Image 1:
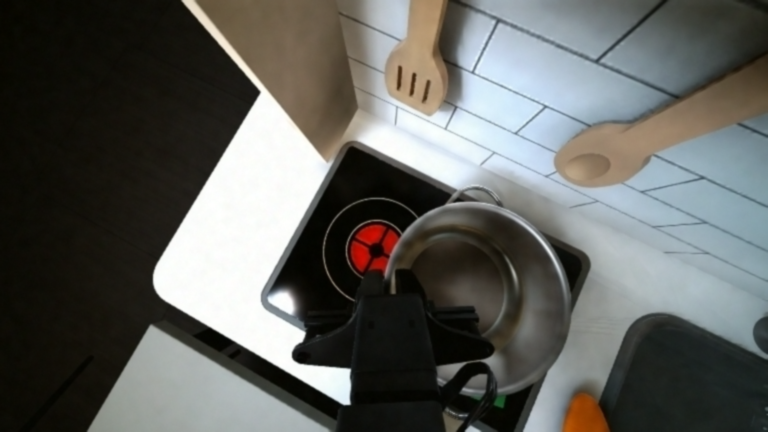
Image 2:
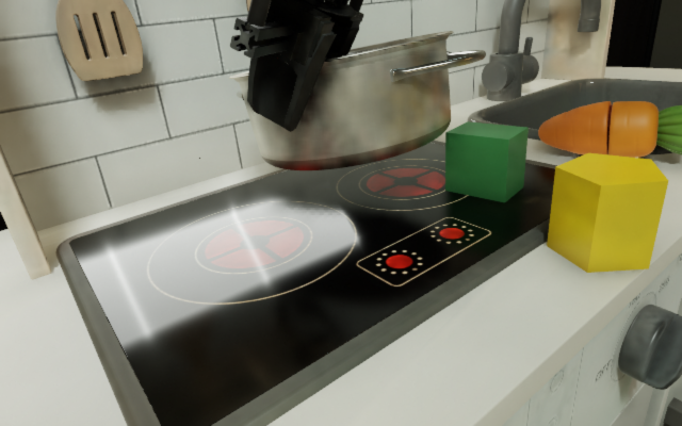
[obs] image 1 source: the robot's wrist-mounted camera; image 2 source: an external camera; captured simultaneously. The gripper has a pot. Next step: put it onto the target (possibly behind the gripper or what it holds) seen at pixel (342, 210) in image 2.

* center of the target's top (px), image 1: [424, 280]
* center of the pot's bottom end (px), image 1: [455, 288]
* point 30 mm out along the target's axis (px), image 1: [429, 284]
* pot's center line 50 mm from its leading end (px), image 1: [475, 290]
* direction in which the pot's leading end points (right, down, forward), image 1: [0.00, 0.24, 0.97]
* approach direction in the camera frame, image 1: [0.02, 0.13, 0.99]
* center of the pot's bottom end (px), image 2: [356, 145]
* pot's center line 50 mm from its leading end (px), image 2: [340, 58]
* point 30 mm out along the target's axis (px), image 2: [337, 161]
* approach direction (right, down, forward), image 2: [0.09, 0.90, 0.42]
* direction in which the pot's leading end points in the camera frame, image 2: [0.19, 0.92, 0.35]
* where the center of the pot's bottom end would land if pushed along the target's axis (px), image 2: [360, 196]
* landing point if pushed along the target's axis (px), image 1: [446, 282]

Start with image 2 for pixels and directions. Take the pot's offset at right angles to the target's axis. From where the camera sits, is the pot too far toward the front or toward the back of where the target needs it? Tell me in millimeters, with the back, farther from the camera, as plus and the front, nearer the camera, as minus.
+18.6 mm

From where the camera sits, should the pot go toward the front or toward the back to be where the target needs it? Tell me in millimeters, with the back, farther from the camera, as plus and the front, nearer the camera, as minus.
-18.6 mm

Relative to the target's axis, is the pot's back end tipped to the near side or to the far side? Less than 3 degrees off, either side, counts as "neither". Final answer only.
far side

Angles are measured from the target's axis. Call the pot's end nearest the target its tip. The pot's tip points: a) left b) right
b

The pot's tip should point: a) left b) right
a

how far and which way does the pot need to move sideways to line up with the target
11.9 mm left

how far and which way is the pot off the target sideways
11.9 mm right

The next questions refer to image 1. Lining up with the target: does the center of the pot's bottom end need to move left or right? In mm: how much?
left, 21.9 mm
